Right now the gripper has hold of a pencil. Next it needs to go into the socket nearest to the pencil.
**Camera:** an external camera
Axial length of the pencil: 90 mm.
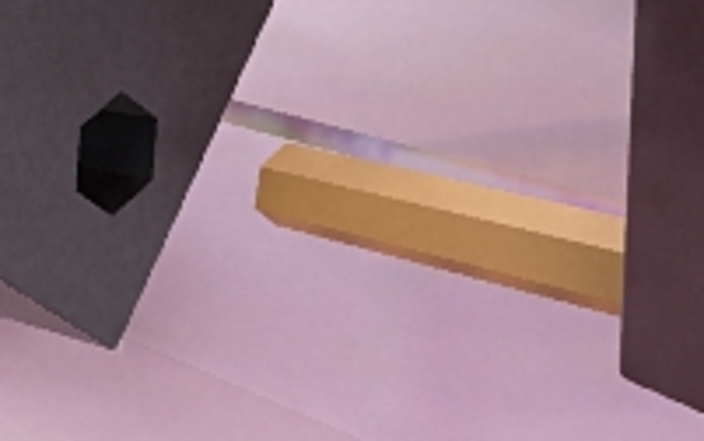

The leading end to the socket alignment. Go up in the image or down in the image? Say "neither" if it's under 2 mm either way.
neither
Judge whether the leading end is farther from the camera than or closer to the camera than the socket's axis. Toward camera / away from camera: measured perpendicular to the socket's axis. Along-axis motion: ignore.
farther
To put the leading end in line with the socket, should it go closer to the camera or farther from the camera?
closer
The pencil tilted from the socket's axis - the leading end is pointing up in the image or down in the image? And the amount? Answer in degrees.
3.1° up
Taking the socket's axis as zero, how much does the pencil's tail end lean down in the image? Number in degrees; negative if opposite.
3.1
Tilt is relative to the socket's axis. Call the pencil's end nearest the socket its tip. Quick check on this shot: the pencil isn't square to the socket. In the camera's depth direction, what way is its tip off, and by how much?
Toward the camera, 3.3°
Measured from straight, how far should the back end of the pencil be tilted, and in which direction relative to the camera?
3.3°, toward the camera
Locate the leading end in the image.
(280, 184)
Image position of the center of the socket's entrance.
(116, 154)
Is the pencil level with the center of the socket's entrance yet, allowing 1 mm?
no
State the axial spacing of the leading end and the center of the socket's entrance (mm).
11
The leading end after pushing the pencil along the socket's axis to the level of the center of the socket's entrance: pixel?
(167, 163)
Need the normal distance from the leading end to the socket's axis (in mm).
6
